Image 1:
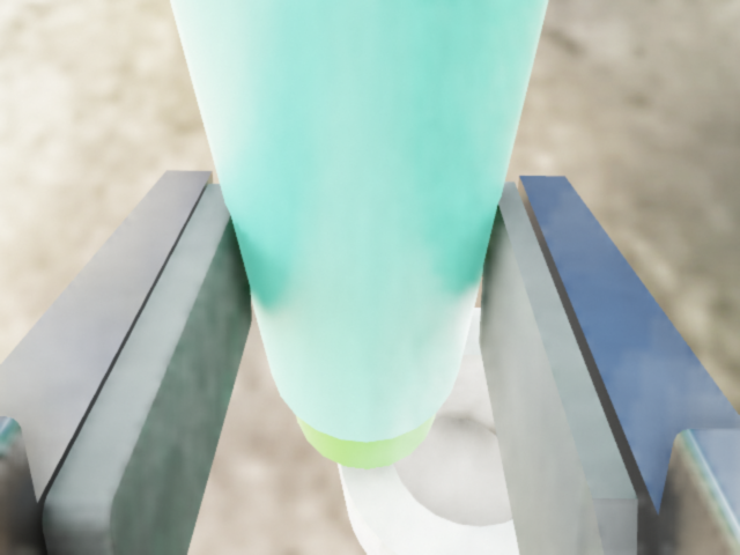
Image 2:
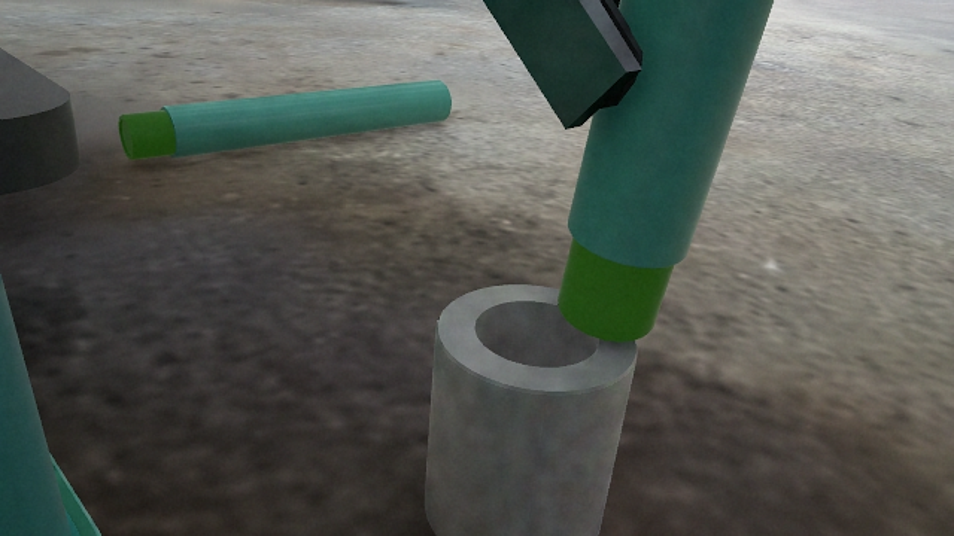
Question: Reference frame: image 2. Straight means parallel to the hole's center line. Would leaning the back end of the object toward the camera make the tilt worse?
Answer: Yes
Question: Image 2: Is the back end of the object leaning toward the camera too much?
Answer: Yes
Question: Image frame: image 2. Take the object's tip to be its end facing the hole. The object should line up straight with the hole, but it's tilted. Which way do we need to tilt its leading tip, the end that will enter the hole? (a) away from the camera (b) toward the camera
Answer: b
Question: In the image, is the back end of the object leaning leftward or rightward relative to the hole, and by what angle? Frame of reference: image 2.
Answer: Rightward, 5°
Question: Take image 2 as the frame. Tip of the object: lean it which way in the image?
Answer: Right
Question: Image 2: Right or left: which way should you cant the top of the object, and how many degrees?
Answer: Left, 5 degrees
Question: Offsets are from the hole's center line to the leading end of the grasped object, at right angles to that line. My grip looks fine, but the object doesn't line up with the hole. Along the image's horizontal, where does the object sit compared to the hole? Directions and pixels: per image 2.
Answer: To the right of it.
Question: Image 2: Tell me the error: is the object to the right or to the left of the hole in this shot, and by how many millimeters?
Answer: To the right, 13 millimeters
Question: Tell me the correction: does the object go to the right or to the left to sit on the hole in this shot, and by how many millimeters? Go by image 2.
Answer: To the left, 13 millimeters
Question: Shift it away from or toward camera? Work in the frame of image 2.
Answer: Toward
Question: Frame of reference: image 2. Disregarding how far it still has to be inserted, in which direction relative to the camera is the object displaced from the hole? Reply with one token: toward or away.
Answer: away
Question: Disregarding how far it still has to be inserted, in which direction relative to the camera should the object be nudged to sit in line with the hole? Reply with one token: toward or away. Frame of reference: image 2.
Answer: toward
